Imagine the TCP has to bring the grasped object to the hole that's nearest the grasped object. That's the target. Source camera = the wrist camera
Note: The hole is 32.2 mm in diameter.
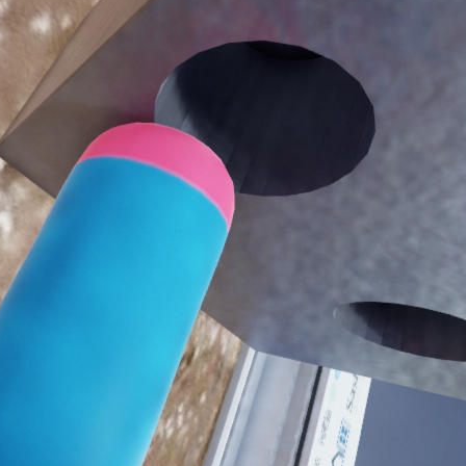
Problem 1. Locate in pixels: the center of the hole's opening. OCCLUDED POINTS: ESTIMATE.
(248, 135)

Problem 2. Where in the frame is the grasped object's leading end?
(163, 167)

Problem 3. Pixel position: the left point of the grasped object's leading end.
(102, 144)

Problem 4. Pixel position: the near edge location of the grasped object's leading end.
(176, 122)

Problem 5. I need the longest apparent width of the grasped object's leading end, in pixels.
138 px

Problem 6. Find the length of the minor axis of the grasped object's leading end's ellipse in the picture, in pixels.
79 px

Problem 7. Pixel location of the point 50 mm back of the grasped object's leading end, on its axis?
(50, 416)

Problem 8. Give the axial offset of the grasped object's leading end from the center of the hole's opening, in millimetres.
2.3 mm

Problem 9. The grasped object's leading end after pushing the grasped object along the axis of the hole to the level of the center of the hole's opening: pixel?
(167, 158)

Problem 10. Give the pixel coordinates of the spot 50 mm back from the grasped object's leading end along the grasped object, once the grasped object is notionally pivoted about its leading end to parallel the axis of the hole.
(44, 414)

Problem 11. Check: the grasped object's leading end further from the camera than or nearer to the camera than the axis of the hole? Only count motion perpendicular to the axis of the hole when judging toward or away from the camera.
Further

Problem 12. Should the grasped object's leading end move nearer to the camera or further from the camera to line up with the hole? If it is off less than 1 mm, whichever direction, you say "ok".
Nearer

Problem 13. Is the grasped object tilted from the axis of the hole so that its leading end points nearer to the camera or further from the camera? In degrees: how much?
Nearer, 1°

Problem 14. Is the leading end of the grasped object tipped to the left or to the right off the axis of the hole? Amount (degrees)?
Left, 1°
